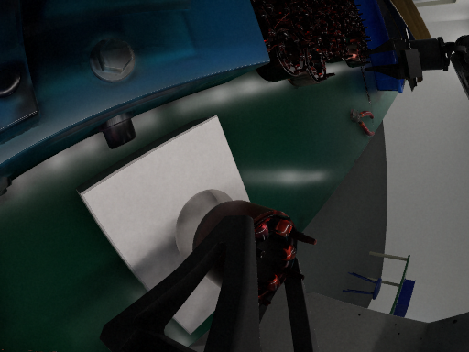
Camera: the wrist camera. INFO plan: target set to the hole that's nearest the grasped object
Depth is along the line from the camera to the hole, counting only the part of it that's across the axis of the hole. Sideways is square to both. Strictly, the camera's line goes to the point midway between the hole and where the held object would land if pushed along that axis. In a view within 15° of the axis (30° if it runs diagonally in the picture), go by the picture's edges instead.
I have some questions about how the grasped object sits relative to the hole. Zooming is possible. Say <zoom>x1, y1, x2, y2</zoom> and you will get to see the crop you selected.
<zoom>130, 100, 360, 330</zoom>
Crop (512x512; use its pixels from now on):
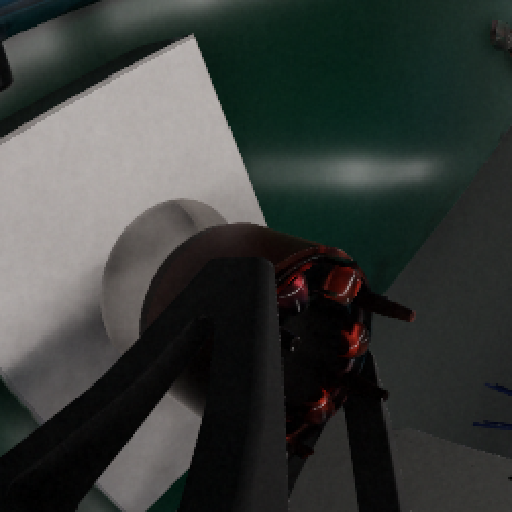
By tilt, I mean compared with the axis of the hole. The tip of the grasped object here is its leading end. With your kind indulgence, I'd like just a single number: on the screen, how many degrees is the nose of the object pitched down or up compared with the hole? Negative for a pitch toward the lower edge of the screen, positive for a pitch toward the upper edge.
+5°
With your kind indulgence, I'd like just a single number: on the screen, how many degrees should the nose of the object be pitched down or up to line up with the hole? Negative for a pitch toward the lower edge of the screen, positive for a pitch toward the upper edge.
-5°
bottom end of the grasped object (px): (215, 311)
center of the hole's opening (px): (178, 287)
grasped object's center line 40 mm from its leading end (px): (337, 370)
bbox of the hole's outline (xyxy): [100, 198, 242, 370]
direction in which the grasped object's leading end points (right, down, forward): [-0.65, -0.13, 0.75]
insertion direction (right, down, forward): [-0.68, -0.05, 0.73]
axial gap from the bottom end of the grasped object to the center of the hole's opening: 17 mm
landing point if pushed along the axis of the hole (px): (175, 296)
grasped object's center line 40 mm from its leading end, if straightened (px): (343, 354)
